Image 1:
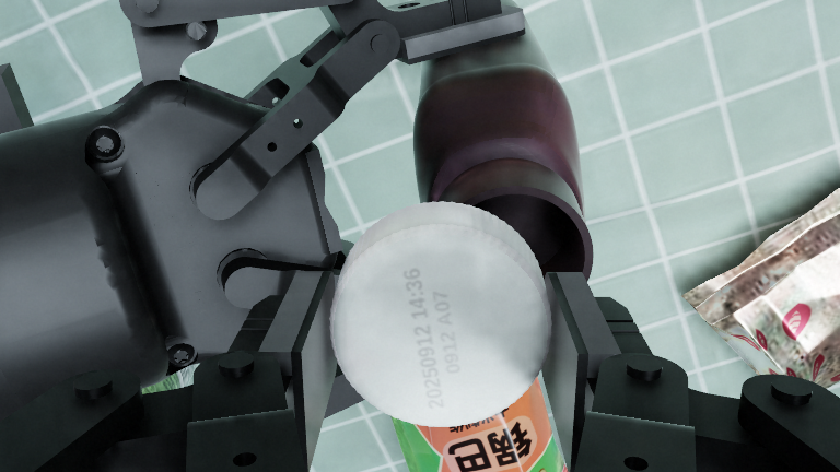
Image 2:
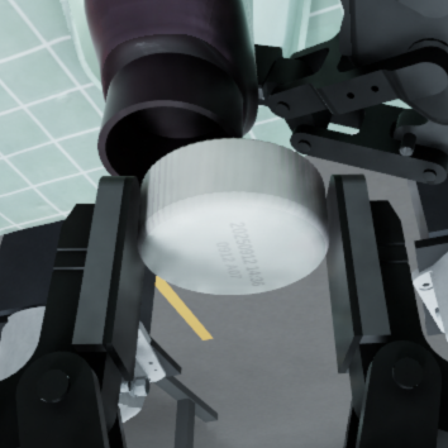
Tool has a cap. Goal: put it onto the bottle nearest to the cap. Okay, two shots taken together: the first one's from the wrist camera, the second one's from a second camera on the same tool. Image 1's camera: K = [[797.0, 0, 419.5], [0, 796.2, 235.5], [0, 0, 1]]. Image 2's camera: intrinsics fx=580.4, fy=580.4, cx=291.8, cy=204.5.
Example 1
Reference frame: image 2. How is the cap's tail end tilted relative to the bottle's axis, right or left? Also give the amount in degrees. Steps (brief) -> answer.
Leading end at (234, 195)
10 mm back along its center line: (234, 233)
If it were straight, that would be at (234, 230)
The difference has a component of 1.1 px right
At about 4.58 px/mm, that's 1.1 / 4.58 = 0.2 mm
Its tail end leans asin(0.2 / 10) = 1° that way, so its leading end points left
So: right, 1 degree
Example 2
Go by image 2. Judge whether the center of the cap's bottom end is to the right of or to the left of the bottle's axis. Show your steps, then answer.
Leading end at (234, 195), bottle at (171, 155)
Gap along the axis ≈ 14.3 mm
Pushed straight on, it lands at (234, 150)
Its miss has a component of 63.0 px right
Scale that way ≈ 4.14 px/mm
Offset = 63.0 / 4.14 = 15.2 mm
So: right
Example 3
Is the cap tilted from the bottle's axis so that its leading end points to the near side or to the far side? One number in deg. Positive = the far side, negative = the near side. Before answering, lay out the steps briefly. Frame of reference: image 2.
Leading end at (234, 195)
10 mm back along its center line: (234, 233)
If it were straight, that would be at (234, 230)
The difference has a component of 2.6 px to the far side
At about 2.73 px/mm, that's 2.6 / 2.73 = 1.0 mm
Its tail end leans asin(1.0 / 10) = 6° that way, so its leading end points to the near side
So: -6
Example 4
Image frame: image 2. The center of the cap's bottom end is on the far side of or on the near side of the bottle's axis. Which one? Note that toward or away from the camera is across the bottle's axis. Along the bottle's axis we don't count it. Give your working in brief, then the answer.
Image 2: leading end at (234, 195), bottle at (171, 155)
Image 1: leading end at (440, 299), bottle at (512, 260)
Let g be the gap along the axis, d the offset away from image 2's camera, and s the offset to the right in image 2
s ≈ 15.2 mm
In image 2 it looks 7.4 mm out along the axis: 0.72 g + 0.69 d - 0.05 s = 7.4
In image 1 it looks 5.0 mm out along the axis: 0.46 g - 0.84 d - 0.27 s = 5.0
Solving: g = 14.2 mm, d = -3.0 mm
So: near side
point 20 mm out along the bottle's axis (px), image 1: (521, 307)
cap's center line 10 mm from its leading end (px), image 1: (440, 321)
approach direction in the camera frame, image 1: [0.02, -0.42, 0.91]
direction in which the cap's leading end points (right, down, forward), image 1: [0.03, -0.33, 0.94]
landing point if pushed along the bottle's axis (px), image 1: (440, 267)
